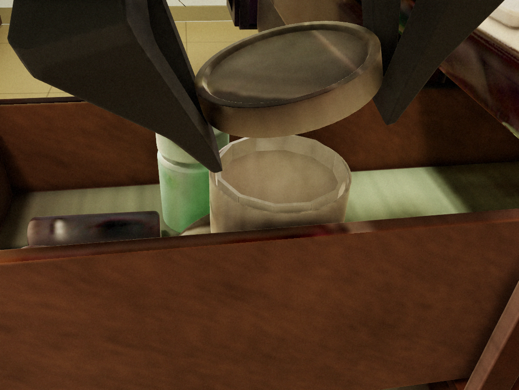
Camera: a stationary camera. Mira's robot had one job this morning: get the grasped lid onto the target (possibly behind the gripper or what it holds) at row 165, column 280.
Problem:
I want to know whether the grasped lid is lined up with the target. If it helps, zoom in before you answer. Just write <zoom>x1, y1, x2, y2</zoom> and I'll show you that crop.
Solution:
<zoom>150, 10, 470, 330</zoom>
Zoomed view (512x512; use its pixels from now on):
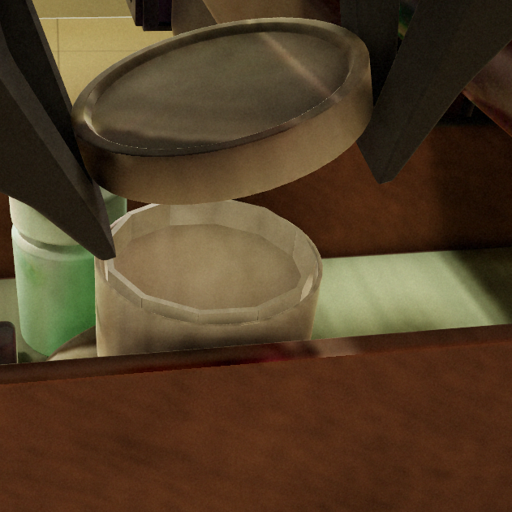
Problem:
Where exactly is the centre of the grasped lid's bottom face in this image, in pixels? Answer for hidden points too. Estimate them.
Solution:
(224, 124)
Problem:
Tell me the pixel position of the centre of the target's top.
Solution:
(209, 248)
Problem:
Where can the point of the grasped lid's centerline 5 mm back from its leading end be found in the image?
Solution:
(219, 99)
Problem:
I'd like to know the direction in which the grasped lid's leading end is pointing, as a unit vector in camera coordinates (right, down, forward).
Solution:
[0.22, 0.77, 0.60]
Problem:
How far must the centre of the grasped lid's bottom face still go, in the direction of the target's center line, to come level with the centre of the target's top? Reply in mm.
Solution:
34.9 mm
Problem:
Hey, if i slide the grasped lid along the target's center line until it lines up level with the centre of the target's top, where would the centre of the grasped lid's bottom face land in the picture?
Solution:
(211, 280)
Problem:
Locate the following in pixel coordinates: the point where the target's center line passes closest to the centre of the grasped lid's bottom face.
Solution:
(221, 98)
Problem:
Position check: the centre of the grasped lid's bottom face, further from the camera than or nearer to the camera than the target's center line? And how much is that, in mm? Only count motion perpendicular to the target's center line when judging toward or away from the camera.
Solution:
Nearer, 11.7 mm
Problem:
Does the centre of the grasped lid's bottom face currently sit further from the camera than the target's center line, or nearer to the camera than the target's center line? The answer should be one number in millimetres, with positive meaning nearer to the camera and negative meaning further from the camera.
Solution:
11.7
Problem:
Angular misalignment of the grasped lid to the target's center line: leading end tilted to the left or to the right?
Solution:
Right
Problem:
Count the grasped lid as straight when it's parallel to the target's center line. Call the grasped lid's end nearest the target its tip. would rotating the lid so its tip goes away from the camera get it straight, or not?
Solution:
no
